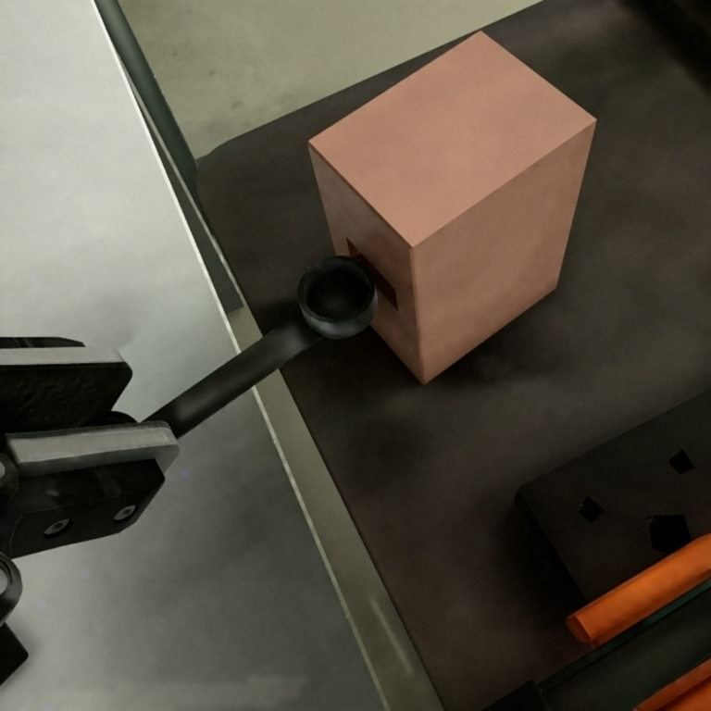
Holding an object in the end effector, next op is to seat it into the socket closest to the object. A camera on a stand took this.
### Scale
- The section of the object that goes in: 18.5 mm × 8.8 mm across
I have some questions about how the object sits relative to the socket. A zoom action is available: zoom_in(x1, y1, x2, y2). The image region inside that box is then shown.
zoom_in(100, 160, 460, 520)
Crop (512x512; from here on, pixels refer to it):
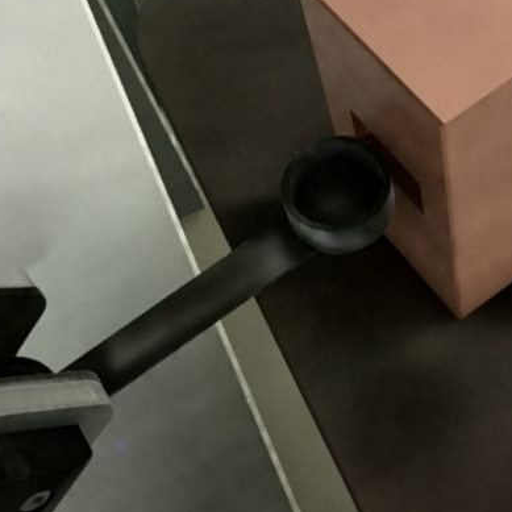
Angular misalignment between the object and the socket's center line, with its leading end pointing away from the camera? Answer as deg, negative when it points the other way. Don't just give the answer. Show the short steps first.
If it were straight, the object would be seen about 76° from end-on
It's seen about 75° from end-on
Its tail end leans 76 - 75 = 1° nearer to the camera, so its leading end points further from the camera
=> 1
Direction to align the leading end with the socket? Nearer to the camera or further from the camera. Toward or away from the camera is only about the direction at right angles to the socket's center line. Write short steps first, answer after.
Leading end at [382, 163], socket at [386, 161]
Gap along the axis ≈ 1.3 mm
Pushed straight in, it lands at [388, 159]
Its miss has a component of 2.6 px nearer to the camera
Scale that way ≈ 1.46 px/mm
Offset = 2.6 / 1.46 = 1.8 mm
=> further
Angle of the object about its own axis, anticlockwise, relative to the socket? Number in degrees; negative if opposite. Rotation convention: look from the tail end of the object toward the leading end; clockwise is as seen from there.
-3
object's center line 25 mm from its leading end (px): [265, 246]
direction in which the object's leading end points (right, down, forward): [0.79, -0.58, 0.17]
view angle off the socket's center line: 75°
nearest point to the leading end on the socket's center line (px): [380, 166]
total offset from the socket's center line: 1.8 mm
